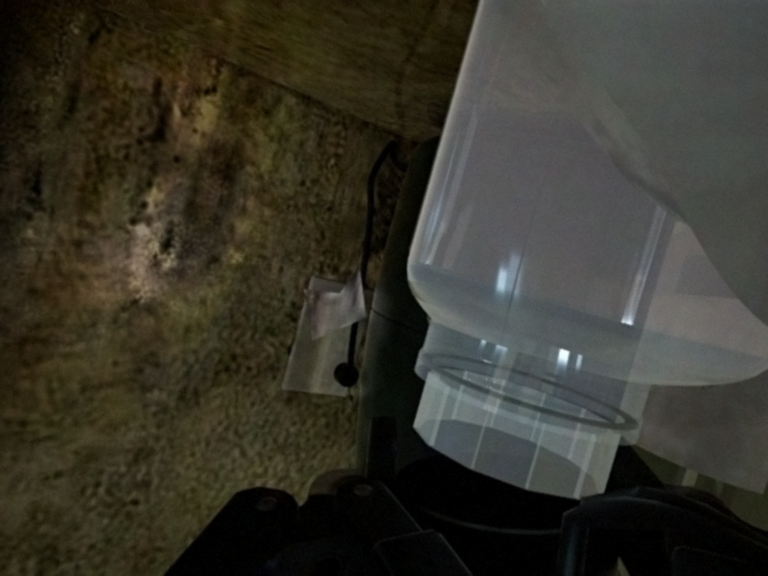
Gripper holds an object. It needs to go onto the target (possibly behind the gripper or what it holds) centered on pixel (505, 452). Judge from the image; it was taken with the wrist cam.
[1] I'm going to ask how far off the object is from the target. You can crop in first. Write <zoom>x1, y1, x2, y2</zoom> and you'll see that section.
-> <zoom>370, 246, 700, 576</zoom>
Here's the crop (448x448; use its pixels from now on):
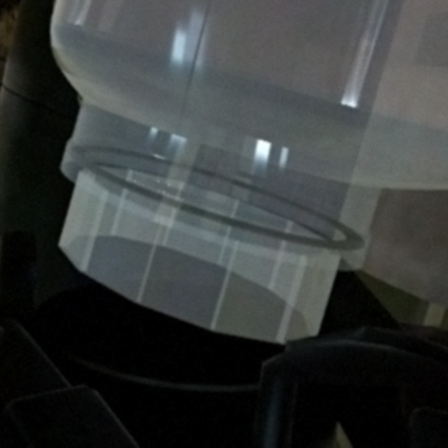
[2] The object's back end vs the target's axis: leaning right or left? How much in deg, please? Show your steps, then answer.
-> Leading end at (179, 325)
10 mm back along its center line: (177, 378)
If it were straight, that would be at (164, 376)
The difference has a component of 13.5 px right
At about 5.64 px/mm, that's 13.5 / 5.64 = 2.4 mm
Its back end leans asin(2.4 / 10) = 14° that way, so its leading end points left
Final answer: Right, 14°
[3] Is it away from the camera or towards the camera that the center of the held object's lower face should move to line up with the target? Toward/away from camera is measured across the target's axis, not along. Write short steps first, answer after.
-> Leading end at (179, 325), target at (184, 280)
Gap along the axis ≈ 7.5 mm
Pushed straight on, it lands at (190, 286)
Its miss has a component of 3.4 px towards the camera
Scale that way ≈ 1.36 px/mm
Offset = 3.4 / 1.36 = 2.5 mm
Final answer: Away
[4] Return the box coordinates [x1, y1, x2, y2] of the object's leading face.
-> [30, 279, 339, 392]
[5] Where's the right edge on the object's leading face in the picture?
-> (339, 345)
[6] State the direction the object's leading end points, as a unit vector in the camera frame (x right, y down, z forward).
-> [0.02, -1.00, -0.02]
